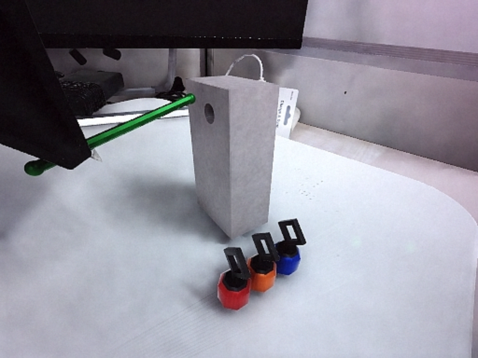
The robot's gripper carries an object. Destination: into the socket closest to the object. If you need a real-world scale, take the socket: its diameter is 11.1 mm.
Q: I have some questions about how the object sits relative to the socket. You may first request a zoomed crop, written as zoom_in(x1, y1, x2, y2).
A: zoom_in(140, 60, 240, 160)
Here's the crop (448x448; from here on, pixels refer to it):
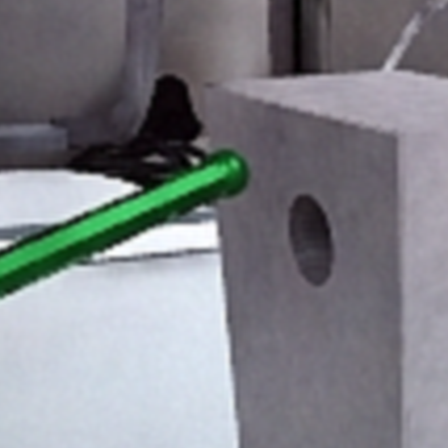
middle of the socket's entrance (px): [310, 240]
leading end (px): [243, 166]
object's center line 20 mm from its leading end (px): [106, 226]
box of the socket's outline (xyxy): [288, 193, 333, 286]
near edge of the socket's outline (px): [332, 239]
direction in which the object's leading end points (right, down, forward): [0.62, -0.53, 0.58]
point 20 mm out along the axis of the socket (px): [153, 264]
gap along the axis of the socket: 0.62 cm
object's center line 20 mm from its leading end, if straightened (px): [74, 185]
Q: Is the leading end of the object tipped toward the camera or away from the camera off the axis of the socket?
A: away
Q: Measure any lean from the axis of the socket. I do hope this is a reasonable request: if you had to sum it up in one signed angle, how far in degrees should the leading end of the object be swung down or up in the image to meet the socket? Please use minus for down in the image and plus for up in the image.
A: -14°
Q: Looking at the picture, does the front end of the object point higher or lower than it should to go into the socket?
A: higher
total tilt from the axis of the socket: 19°
